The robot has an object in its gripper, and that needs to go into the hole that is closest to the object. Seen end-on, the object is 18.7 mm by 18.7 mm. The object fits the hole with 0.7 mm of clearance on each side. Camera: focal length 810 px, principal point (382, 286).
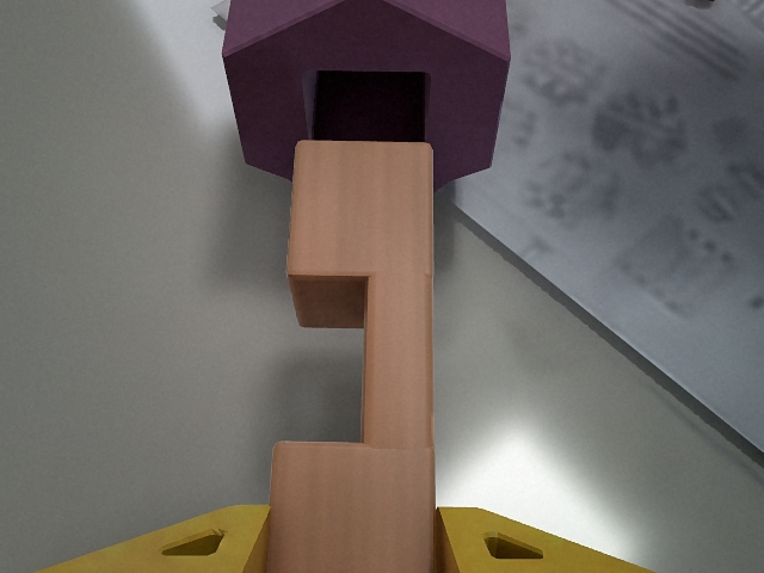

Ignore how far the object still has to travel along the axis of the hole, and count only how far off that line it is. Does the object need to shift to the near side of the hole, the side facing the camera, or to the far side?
far
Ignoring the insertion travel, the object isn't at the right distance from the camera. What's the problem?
It's too close to the camera.
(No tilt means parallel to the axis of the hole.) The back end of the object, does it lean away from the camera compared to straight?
Yes
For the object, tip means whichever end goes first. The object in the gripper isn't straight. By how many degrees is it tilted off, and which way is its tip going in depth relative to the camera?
7°, tip toward the camera
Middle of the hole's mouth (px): (367, 117)
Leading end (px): (365, 175)
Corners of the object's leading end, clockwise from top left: (295, 136), (433, 139), (425, 208), (306, 206)
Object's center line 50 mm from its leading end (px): (353, 530)
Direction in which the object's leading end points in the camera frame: [0.02, -0.91, 0.41]
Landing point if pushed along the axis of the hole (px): (368, 86)
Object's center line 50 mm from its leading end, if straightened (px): (351, 519)
